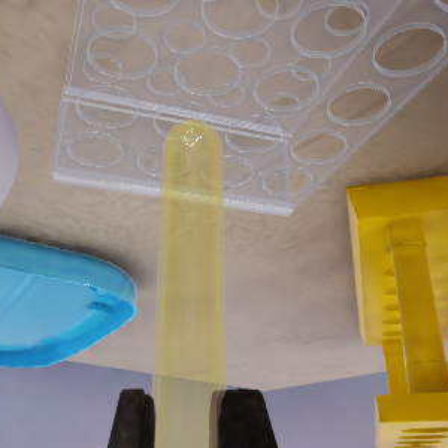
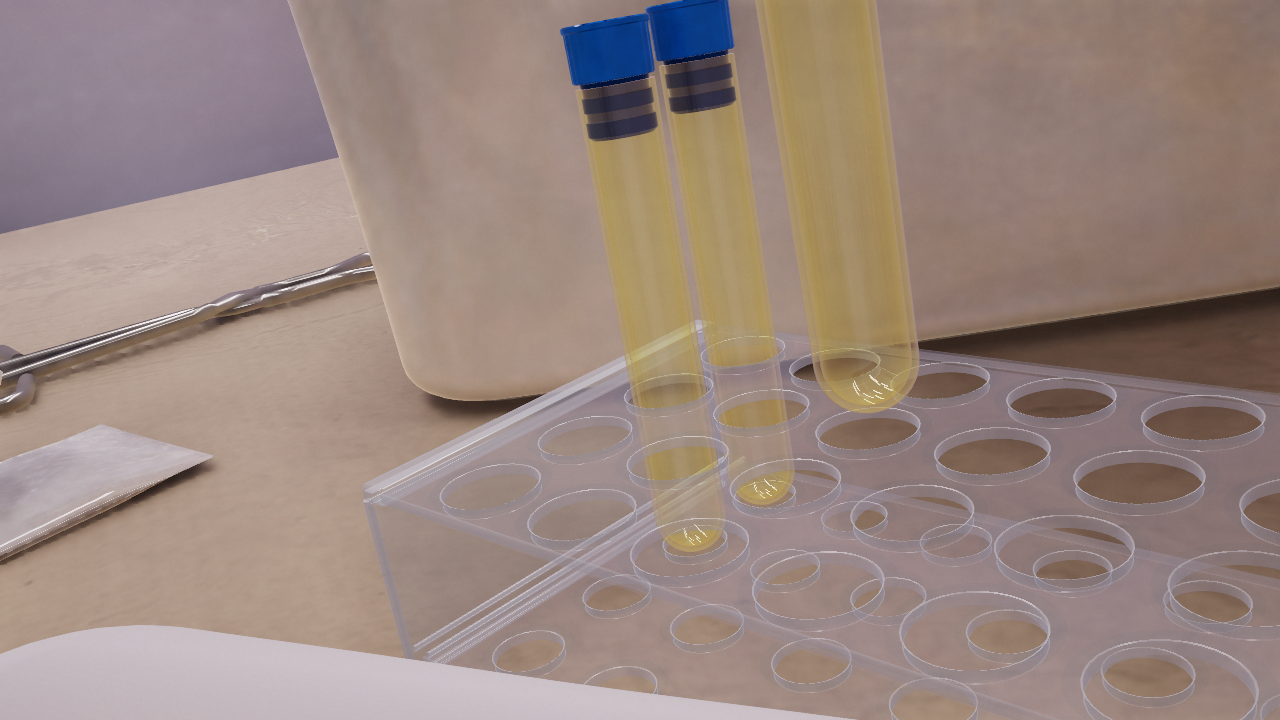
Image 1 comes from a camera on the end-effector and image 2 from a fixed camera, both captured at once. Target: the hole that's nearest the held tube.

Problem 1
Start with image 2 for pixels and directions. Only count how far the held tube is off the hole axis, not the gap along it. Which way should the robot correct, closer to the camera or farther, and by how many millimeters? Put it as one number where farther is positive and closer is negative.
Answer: +2.1 mm

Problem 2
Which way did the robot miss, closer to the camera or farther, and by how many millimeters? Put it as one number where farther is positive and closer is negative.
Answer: -2.1 mm

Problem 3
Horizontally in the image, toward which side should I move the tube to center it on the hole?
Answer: The right.

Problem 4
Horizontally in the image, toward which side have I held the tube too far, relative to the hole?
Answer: The left.

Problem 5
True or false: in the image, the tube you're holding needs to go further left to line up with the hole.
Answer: False
